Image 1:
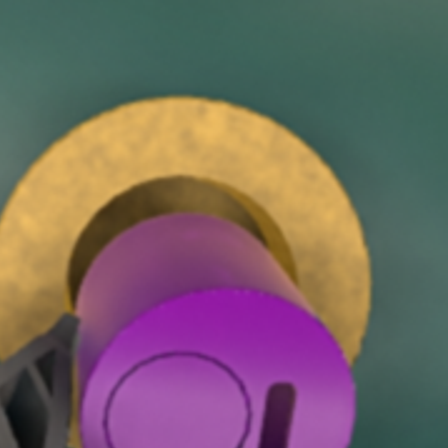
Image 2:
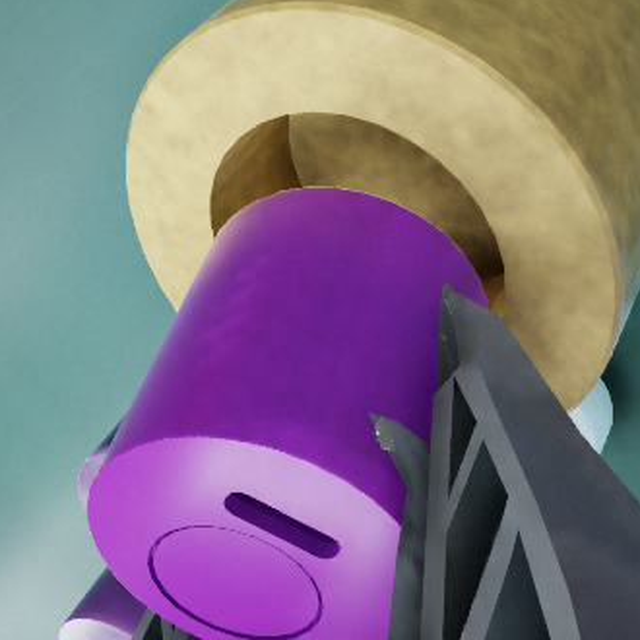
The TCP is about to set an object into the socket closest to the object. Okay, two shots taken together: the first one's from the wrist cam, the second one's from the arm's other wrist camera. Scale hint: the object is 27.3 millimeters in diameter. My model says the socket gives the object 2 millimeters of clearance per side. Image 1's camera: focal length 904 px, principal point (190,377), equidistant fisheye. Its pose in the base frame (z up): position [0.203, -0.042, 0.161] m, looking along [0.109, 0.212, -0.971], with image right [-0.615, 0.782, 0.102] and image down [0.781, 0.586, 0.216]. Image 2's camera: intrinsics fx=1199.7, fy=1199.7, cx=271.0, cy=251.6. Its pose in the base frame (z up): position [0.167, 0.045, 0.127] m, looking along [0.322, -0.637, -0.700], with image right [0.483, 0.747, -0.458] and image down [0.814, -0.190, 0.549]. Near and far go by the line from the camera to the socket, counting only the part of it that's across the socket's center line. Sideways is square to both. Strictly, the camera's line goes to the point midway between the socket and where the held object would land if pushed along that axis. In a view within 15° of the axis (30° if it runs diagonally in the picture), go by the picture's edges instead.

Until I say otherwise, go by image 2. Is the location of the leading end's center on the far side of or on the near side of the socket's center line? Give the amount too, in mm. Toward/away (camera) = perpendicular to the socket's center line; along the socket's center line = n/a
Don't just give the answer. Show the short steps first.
Leading end at (344,303), socket at (349,255)
Gap along the axis ≈ 5.6 mm
Pushed straight in, it lands at (368,270)
Its miss has a component of 1.3 px to the far side
Scale that way ≈ 7.45 px/mm
Offset = 1.3 / 7.45 = 0.2 mm
Answer: 0.2 mm to the far side

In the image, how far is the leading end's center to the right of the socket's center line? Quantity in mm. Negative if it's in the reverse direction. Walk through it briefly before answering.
Leading end at (344,303), socket at (349,255)
Gap along the axis ≈ 5.6 mm
Pushed straight in, it lands at (368,270)
Its miss has a component of 23.4 px right
Scale that way ≈ 10.28 px/mm
Offset = 23.4 / 10.28 = 2.3 mm
Answer: +2.3

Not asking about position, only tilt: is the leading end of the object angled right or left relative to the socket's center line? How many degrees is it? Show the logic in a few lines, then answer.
Leading end at (344,303)
30 mm back along its center line: (253,561)
If it were straight, that would be at (182,529)
The difference has a component of 76.1 px right
At about 13.17 px/mm, that's 76.1 / 13.17 = 5.8 mm
Its tail end leans asin(5.8 / 30) = 11° that way, so its leading end points left
Answer: 11 degrees left
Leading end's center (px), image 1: (183,316)
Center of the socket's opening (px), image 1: (182,293)
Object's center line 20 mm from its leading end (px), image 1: (206,380)
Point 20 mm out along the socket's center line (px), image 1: (199,316)
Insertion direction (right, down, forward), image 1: [-0.10, -0.22, 0.97]
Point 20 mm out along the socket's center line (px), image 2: (253,383)
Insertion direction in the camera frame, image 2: [0.46, -0.55, 0.70]
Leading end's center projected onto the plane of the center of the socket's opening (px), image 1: (179,310)
